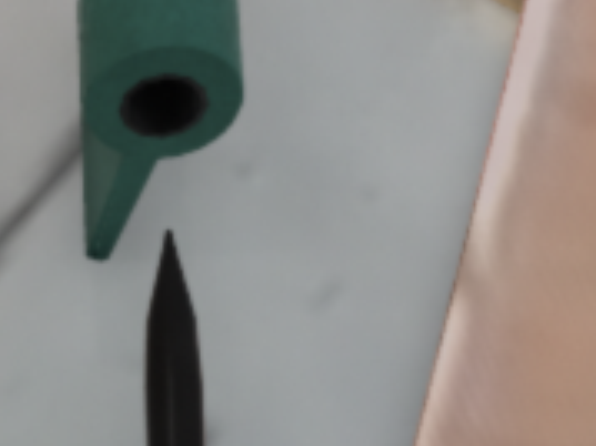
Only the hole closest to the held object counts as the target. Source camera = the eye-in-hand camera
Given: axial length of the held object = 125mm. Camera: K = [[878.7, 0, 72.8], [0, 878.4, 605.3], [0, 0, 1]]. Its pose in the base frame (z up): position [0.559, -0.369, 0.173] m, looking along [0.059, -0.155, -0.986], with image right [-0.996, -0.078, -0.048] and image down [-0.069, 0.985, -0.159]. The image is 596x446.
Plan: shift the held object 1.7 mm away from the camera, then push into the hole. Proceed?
No. Tilt the held object's back end 9° towards the camera, pivoting on its leading end. Then make that move, and push it straight in.

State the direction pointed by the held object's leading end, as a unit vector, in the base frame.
[0.10, -0.98, 0.15]

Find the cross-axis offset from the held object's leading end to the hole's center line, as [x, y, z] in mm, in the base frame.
[-0.3, 0.0, -1.7]

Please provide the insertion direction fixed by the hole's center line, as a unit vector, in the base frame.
[0.11, -0.99, 0.00]

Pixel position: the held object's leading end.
(168, 230)

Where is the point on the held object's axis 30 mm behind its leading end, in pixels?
(174, 425)

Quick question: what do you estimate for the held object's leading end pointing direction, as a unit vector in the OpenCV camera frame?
[-0.03, -1.00, 0.01]

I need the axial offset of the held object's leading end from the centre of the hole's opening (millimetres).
22.6 mm

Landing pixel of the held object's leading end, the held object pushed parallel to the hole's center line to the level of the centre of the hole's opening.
(162, 99)

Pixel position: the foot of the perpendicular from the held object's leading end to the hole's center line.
(170, 237)
